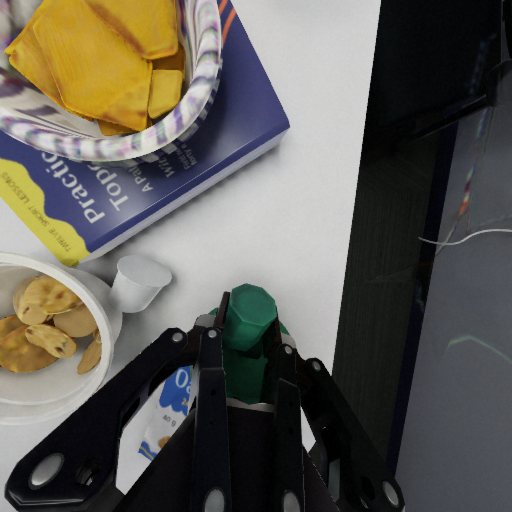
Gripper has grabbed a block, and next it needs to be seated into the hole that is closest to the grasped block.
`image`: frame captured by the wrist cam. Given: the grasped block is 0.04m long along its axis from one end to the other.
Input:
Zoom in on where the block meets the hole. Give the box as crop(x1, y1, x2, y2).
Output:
crop(190, 260, 300, 370)
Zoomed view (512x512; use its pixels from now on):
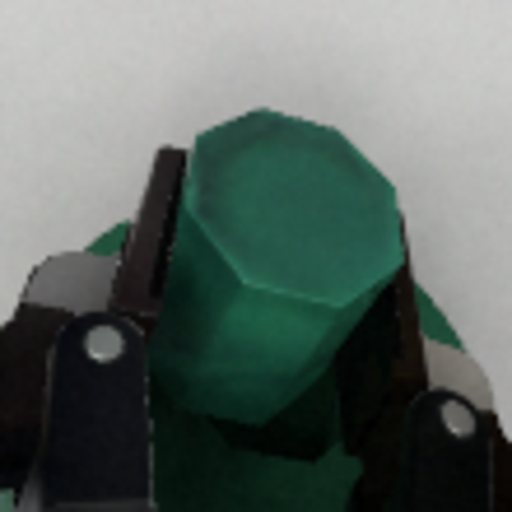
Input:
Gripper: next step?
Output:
Tilt the block's rear end 5° left and 8° away from the camera, pivoting on its leading end. Shift the block 11 mm right and 4 mm away from the camera. Then slide it straight in.
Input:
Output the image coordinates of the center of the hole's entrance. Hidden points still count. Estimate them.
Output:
[273, 363]
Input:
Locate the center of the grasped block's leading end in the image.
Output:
[229, 320]
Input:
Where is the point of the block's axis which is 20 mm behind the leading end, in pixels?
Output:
[260, 260]
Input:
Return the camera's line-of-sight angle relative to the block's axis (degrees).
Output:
34
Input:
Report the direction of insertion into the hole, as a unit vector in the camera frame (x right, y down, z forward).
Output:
[-0.29, 0.87, 0.40]
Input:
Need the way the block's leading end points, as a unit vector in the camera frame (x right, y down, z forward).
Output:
[-0.34, 0.78, 0.53]
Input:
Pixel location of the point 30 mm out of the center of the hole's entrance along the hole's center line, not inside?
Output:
[317, 256]
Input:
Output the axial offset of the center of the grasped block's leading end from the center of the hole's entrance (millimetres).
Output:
10
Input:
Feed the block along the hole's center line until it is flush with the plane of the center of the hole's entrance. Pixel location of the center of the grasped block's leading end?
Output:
[216, 356]
